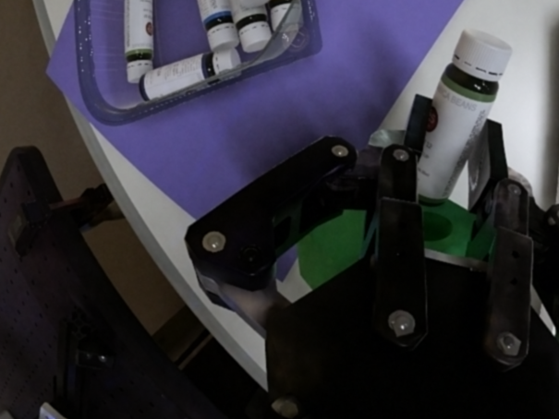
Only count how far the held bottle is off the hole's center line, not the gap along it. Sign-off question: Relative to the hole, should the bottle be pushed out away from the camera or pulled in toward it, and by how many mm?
In toward the camera, 10.8 mm
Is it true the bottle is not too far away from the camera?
No
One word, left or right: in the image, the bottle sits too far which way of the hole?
left
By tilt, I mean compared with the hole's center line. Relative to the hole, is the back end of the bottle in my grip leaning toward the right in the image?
Yes
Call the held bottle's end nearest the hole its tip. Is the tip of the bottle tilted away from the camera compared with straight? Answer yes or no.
yes
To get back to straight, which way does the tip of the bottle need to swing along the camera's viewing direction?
Toward the camera
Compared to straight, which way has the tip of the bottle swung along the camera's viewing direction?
Away from the camera
